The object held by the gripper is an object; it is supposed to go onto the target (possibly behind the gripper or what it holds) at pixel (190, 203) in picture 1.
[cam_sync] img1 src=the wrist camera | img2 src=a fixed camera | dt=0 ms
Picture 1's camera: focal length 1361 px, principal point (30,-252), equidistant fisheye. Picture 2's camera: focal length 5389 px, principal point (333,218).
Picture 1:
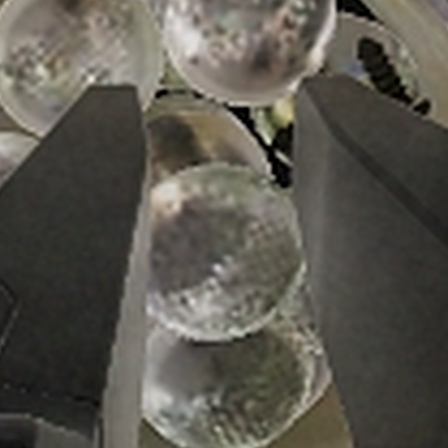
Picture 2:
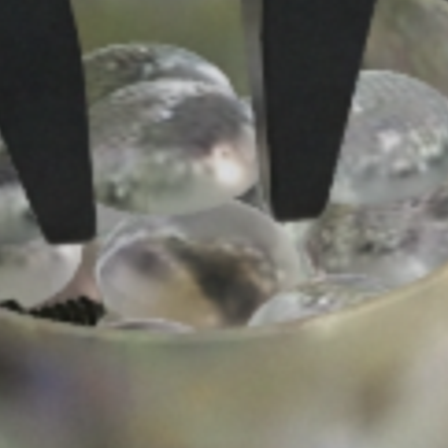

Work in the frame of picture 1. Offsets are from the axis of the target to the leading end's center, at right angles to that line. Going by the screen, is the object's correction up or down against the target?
The correction is up on the screen.

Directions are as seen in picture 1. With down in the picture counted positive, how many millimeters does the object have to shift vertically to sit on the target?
-3.3 mm

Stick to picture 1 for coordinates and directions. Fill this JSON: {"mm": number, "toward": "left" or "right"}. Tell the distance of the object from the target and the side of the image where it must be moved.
{"mm": 1.7, "toward": "left"}
